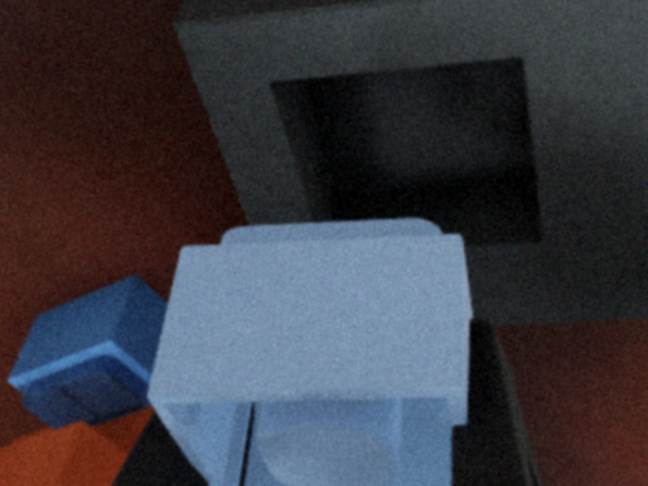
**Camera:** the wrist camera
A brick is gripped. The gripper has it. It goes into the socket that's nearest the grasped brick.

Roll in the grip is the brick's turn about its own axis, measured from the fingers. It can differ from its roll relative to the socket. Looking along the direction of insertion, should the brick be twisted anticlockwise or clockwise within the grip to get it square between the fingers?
anticlockwise

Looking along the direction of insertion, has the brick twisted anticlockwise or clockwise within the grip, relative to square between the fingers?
clockwise

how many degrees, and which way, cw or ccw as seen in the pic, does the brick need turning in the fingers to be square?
6.7° ccw

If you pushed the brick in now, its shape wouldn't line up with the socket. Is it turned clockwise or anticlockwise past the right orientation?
It's turned clockwise past it.

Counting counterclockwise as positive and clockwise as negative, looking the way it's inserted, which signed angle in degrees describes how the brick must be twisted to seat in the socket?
2.9°

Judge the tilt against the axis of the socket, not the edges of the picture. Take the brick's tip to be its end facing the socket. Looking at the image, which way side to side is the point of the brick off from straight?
Left

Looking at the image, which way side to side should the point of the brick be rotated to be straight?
Right

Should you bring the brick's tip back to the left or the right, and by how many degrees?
The right, 2.9°

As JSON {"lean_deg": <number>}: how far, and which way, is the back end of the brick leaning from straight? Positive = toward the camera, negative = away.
{"lean_deg": -7.0}

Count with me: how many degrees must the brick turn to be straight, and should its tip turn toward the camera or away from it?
7.0 degrees, away from the camera.

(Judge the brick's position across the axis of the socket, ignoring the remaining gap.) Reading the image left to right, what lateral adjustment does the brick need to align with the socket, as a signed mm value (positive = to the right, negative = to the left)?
+6.9 mm

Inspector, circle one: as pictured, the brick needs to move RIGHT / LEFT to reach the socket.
Right

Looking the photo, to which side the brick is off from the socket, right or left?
Left
